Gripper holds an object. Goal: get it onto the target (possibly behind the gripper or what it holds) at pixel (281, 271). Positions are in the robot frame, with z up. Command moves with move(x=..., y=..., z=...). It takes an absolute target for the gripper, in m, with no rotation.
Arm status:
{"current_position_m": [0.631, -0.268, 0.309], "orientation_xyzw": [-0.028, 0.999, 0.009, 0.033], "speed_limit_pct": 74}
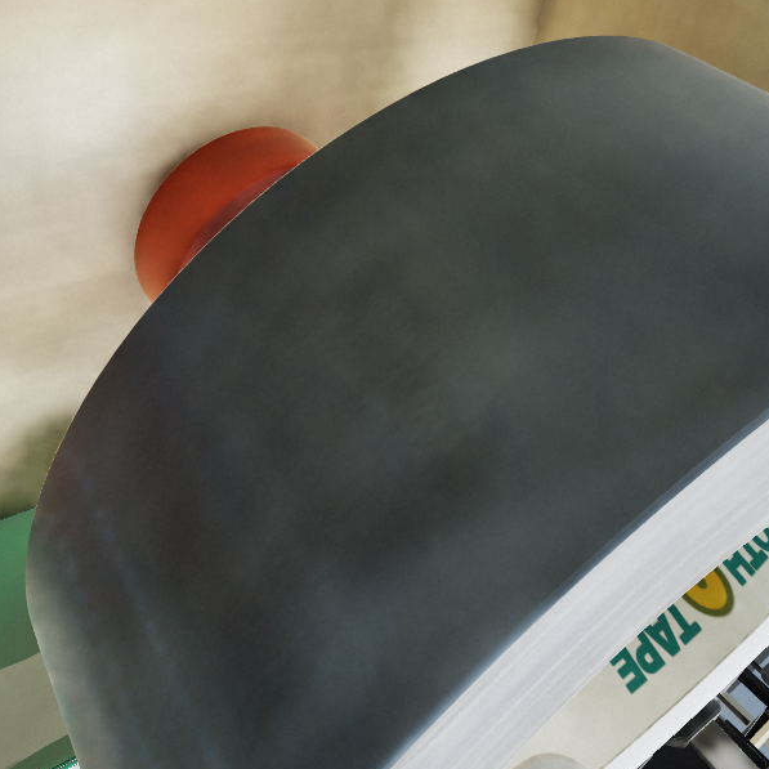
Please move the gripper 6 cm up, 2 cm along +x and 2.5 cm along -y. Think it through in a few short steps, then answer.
Now at [0.631, -0.268, 0.309]
Move by [0.020, -0.025, 0.060]
x: 0.631 + 0.020 = 0.651
y: -0.268 - 0.025 = -0.293
z: 0.309 + 0.060 = 0.369
Answer: move(x=0.651, y=-0.293, z=0.369)

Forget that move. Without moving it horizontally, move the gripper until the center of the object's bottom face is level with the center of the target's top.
move(x=0.631, y=-0.268, z=0.253)
